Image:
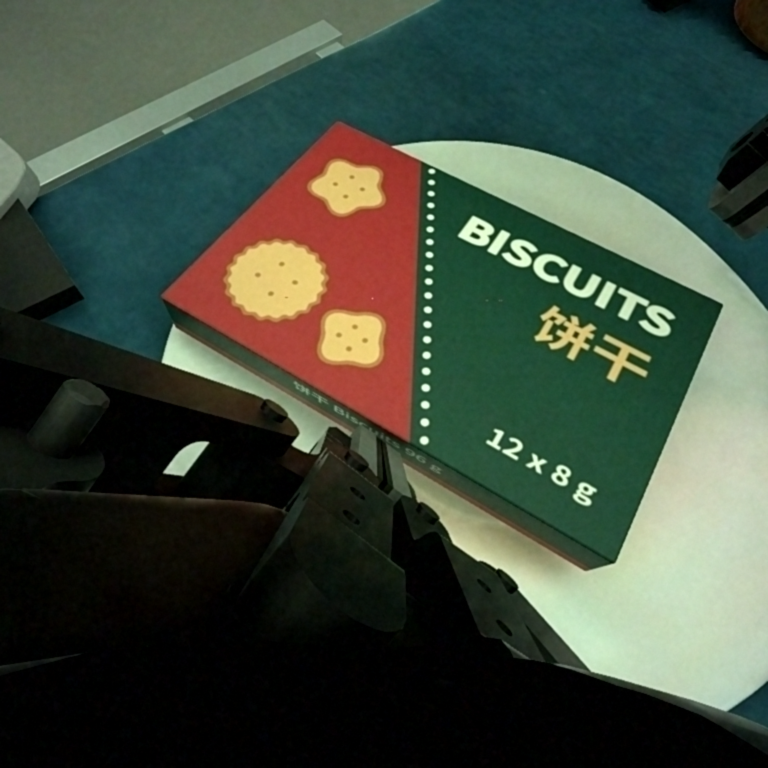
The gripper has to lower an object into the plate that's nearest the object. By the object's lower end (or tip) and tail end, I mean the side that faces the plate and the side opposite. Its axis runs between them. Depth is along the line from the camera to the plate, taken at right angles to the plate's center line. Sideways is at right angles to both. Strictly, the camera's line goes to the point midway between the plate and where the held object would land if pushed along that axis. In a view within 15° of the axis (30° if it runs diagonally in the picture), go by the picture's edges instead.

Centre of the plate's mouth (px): [508, 384]
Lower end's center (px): [446, 329]
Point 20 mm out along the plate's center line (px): [529, 354]
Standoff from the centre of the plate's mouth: 3 mm
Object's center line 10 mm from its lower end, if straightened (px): [452, 313]
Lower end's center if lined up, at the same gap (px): [511, 380]
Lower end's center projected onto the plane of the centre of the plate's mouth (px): [444, 334]
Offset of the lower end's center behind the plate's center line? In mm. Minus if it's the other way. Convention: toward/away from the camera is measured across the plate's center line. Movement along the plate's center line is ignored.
6
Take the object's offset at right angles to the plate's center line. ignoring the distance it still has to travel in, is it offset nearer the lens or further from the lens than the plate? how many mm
further from the lens, 6 mm
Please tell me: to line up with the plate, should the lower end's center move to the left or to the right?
Right
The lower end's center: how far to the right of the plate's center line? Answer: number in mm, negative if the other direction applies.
-26
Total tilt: 1°
